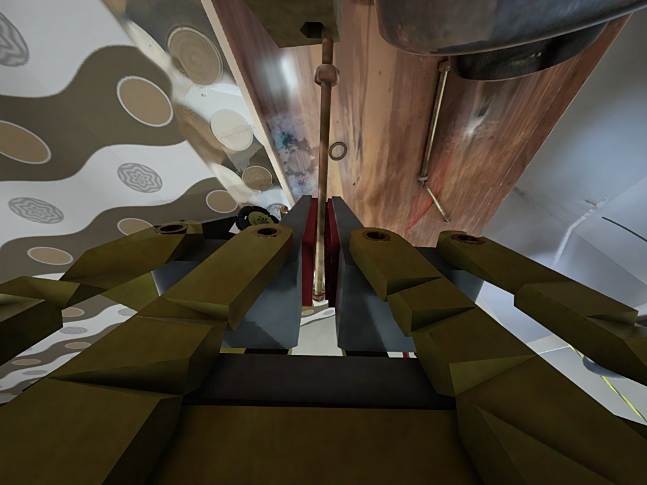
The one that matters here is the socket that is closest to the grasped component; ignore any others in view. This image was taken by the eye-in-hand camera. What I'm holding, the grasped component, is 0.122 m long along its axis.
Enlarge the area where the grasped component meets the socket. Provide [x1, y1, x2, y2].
[230, 0, 390, 160]
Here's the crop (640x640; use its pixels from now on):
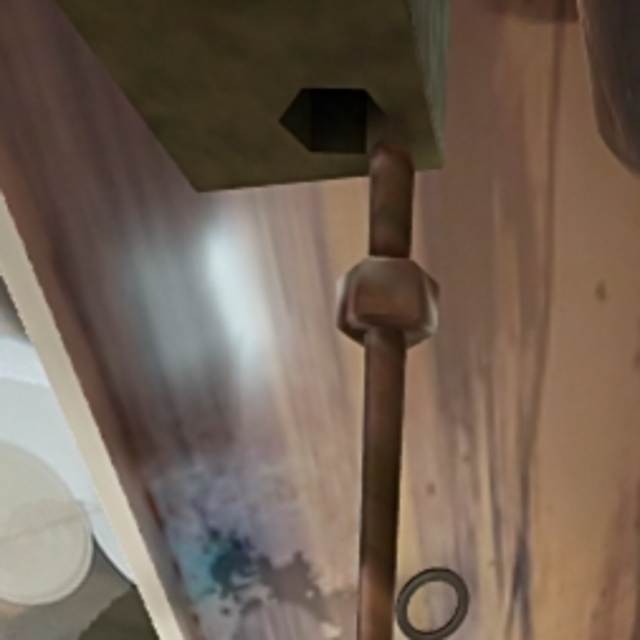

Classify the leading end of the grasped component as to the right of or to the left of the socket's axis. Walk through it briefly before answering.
Leading end at [392, 158], socket at [336, 122]
Gap along the axis ≈ 2.7 mm
Pushed straight in, it lands at [393, 123]
Its miss has a component of 57.5 px to the right
Scale that way ≈ 10.03 px/mm
Offset = 57.5 / 10.03 = 5.7 mm
Final answer: Right

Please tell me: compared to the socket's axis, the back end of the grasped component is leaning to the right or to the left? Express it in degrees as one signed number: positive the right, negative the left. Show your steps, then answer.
Leading end at [392, 158]
30 mm back along its center line: [380, 494]
If it were straight, that would be at [385, 494]
The difference has a component of 5.5 px to the left
At about 8.89 px/mm, that's 5.5 / 8.89 = 0.6 mm
Its back end leans asin(0.6 / 30) = 1° that way, so its leading end points to the right
Final answer: -1

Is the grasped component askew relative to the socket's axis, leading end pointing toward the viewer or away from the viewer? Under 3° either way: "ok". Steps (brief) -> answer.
If it were straight, the grasped component would be seen about 65° from end-on
It's seen about 65° from end-on
Its back end leans 65 - 65 = 0°
Final answer: ok
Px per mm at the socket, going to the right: 10.0
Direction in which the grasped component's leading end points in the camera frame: [0.04, -0.95, -0.32]
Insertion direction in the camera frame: [0.02, -0.95, -0.33]
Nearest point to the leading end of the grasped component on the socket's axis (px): [335, 157]
